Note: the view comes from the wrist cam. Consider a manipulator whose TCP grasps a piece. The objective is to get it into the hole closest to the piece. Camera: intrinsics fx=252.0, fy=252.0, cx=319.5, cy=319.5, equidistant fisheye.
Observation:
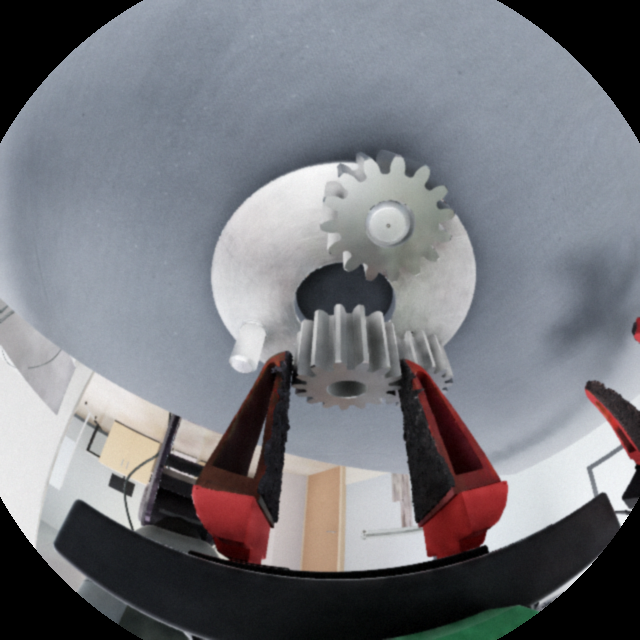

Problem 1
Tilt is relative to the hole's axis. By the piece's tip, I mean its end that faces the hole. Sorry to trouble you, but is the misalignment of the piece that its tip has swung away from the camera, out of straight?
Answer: No

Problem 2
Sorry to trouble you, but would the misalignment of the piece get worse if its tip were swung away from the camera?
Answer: No

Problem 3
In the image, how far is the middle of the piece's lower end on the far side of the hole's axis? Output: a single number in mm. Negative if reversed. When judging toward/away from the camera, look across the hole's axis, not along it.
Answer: 0

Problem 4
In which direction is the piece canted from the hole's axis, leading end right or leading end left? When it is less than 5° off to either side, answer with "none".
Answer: none

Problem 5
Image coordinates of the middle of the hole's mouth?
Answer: [345, 307]

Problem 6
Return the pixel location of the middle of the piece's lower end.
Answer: [346, 337]

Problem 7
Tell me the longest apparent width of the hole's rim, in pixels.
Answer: 101

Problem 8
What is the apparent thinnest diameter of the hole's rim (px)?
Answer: 79

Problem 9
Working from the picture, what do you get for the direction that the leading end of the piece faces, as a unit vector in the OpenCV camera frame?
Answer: [0.05, -0.75, 0.66]

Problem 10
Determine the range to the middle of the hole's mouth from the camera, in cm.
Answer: 12.5 cm

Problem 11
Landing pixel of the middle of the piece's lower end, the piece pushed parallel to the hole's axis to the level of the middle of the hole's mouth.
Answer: [345, 307]
